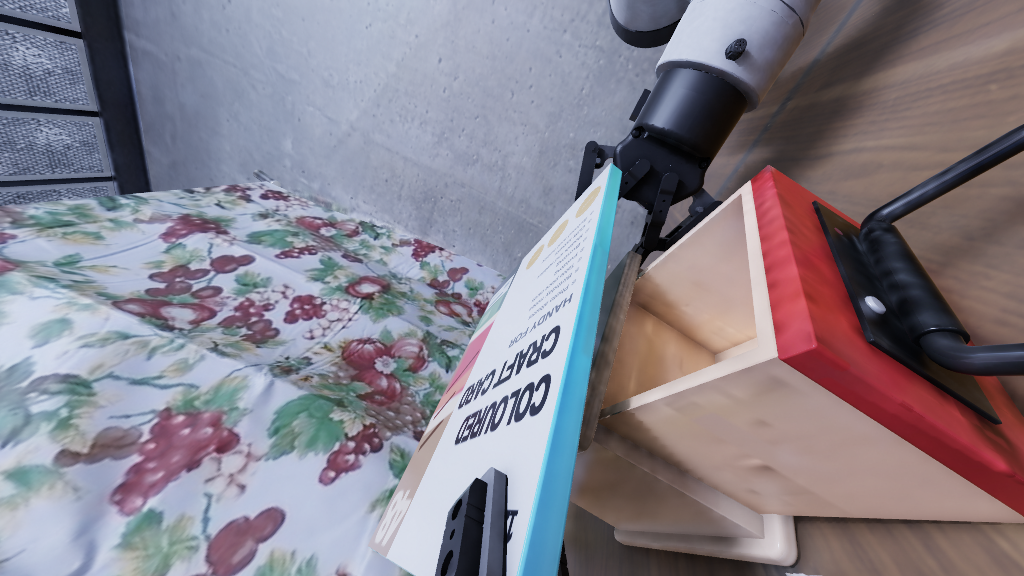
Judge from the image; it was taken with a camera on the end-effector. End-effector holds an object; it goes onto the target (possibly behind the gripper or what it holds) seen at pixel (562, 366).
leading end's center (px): x=511, y=349
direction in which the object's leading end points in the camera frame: [0.82, 0.55, 0.18]
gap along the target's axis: 42 mm
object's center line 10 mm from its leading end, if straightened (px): x=500, y=343
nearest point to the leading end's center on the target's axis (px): x=516, y=340
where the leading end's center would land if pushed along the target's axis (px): x=557, y=375
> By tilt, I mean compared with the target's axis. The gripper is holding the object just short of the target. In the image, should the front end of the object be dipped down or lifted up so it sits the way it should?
up
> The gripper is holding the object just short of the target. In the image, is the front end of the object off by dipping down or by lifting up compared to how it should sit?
down
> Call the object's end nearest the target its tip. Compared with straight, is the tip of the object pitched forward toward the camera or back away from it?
The tip is pitched back away from the camera.
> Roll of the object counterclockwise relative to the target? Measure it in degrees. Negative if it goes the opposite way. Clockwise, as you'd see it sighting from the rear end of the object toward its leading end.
5
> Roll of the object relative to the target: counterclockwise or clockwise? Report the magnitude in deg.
counterclockwise, 5 degrees
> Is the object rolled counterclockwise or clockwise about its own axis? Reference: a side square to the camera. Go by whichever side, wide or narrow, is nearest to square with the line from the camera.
counterclockwise
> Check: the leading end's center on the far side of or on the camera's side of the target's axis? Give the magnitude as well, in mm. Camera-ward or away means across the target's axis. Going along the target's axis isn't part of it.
Unclear from this view: somewhere between 12 mm to the camera's side and 7 mm to the far side. I'd look again from closer, or from another side.
